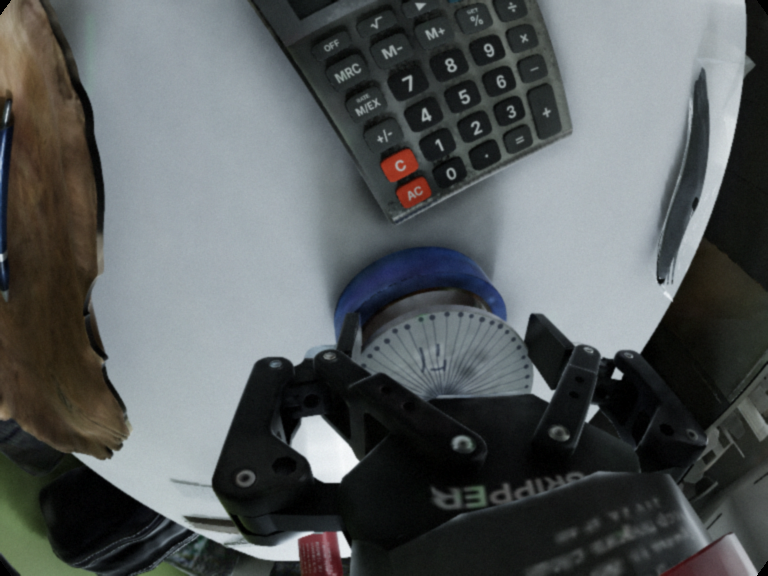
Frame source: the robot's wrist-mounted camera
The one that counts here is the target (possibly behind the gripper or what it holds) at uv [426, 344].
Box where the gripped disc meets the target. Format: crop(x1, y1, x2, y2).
crop(290, 180, 600, 490)
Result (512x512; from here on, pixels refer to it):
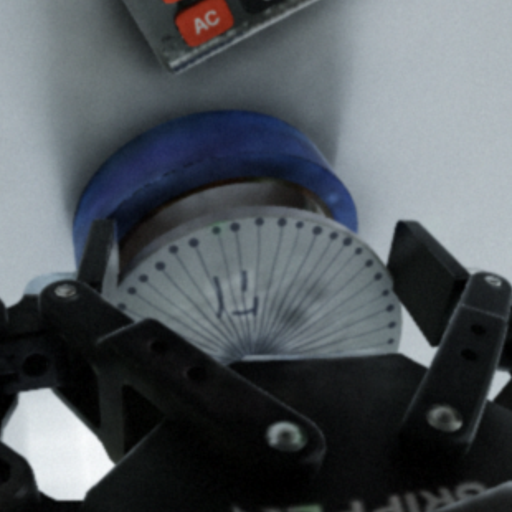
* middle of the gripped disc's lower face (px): (249, 347)
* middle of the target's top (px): (225, 272)
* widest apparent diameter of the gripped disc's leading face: 305 px
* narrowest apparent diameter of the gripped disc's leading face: 239 px
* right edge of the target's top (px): (359, 218)
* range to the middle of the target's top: 17.9 cm
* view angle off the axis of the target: 50°
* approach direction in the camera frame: [-0.18, -0.59, 0.79]
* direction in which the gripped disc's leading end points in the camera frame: [0.00, -0.33, 0.94]
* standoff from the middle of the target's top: 20.8 mm
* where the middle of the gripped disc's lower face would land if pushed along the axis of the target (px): (231, 300)
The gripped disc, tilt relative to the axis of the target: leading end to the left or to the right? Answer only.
right
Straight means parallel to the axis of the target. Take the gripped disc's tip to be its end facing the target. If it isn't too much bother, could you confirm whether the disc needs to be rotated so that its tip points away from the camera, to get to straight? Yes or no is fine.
No
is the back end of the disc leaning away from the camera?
no
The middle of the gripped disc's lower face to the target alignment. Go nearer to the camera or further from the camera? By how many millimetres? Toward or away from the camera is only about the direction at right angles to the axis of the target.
nearer, 16.1 mm
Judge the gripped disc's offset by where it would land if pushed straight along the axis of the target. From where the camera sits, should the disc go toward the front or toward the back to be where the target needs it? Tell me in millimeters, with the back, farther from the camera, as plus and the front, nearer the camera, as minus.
-16.1 mm
